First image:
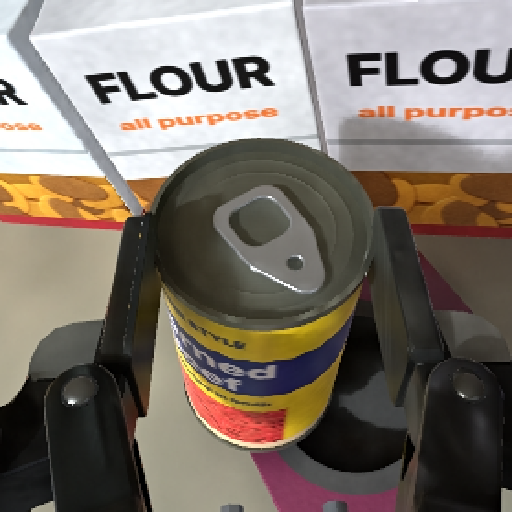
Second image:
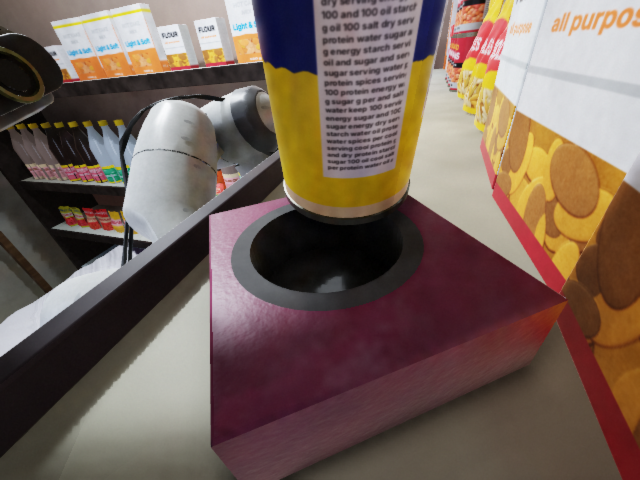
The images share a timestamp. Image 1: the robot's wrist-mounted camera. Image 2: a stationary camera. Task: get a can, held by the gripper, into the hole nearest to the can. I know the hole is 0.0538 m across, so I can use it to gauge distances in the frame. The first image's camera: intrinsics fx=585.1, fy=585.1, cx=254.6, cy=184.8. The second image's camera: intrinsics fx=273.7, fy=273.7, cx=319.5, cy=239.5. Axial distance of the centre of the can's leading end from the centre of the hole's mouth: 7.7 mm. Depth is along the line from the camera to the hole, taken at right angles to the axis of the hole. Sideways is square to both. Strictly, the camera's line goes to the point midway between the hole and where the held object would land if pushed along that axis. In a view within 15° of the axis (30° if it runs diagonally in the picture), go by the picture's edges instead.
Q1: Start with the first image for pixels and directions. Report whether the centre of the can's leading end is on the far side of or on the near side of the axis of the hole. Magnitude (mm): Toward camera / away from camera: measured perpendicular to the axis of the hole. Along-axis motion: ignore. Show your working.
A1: The first image: leading end at (259, 373), hole at (351, 388)
The second image: leading end at (345, 182), hole at (325, 238)
Let g be the gap along the axis, d the offset away from the first image's camera, and s the offset to the right in the first image
s ≈ -27.2 mm
In the first image it looks 12.0 mm out along the axis: 0.28 g + 0.94 d + 0.21 s = 12.0
In the second image it looks 23.2 mm out along the axis: 0.83 g + 0.11 d - 0.55 s = 23.2
Solving: g = 7.7 mm, d = 16.5 mm
=> 16.5 mm to the far side
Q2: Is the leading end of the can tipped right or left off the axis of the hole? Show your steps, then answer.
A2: Leading end at (259, 373)
50 mm back along its center line: (260, 306)
If it were straight, that would be at (223, 318)
The difference has a component of 39.1 px right
At about 3.51 px/mm, that's 39.1 / 3.51 = 11.1 mm
Its tail end leans asin(11.1 / 50) = 13° that way, so its leading end points left
=> Left
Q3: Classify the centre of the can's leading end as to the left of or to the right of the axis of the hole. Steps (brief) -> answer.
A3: Leading end at (259, 373), hole at (351, 388)
Gap along the axis ≈ 7.7 mm
Pushed straight in, it lands at (263, 379)
Its miss has a component of 76.4 px left
Scale that way ≈ 2.81 px/mm
Offset = 76.4 / 2.81 = 27.2 mm
=> Left
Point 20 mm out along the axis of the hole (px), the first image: (346, 370)
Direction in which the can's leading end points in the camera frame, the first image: [0.00, 0.63, 0.77]
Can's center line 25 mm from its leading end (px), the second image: (346, 125)
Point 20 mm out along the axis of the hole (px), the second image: (319, 186)
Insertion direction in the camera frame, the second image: [0.09, 0.82, 0.57]
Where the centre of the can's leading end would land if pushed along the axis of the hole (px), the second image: (346, 198)
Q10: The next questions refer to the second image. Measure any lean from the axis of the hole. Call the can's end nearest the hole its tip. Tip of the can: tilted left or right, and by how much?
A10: Left by 2°
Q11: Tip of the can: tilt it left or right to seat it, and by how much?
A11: Right by 2°
